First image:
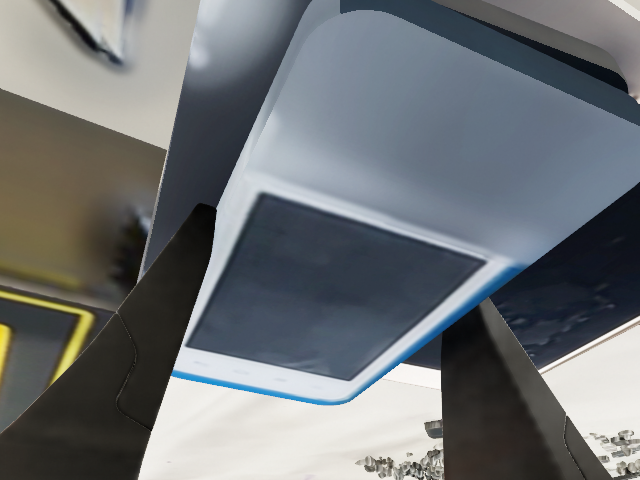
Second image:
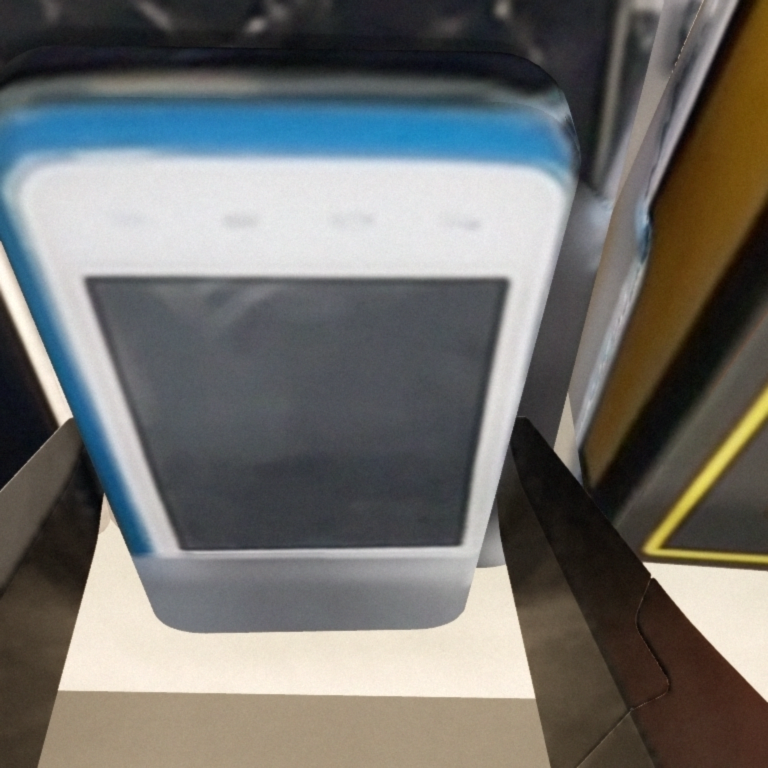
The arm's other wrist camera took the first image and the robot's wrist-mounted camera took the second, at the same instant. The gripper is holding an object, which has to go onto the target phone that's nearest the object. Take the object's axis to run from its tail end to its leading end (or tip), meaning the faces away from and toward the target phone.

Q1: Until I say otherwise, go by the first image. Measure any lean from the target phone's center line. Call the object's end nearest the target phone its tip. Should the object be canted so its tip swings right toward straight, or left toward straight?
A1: Left
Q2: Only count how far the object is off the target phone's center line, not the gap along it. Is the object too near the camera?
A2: Yes
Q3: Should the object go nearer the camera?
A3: No
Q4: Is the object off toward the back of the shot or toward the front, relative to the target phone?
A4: Toward the front
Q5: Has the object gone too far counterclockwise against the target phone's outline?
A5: No
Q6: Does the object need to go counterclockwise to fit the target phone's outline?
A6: Yes
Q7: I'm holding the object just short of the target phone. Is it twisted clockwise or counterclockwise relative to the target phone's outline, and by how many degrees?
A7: Clockwise, 3 degrees.
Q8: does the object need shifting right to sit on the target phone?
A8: no
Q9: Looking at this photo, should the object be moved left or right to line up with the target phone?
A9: It should be moved left.
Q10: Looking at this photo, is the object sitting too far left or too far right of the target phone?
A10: It's sitting too far right.
